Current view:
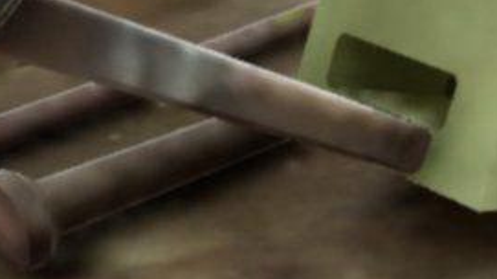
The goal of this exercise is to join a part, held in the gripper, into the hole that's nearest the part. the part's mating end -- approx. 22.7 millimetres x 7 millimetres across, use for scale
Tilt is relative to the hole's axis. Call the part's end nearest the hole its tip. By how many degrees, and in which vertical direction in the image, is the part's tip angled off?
12° down
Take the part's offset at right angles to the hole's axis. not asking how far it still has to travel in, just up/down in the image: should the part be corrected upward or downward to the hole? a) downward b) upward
b
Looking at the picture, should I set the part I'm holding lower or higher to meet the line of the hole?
higher
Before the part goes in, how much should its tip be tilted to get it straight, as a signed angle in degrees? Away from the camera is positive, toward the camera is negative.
+8°
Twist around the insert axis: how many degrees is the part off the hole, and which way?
3°, counterclockwise
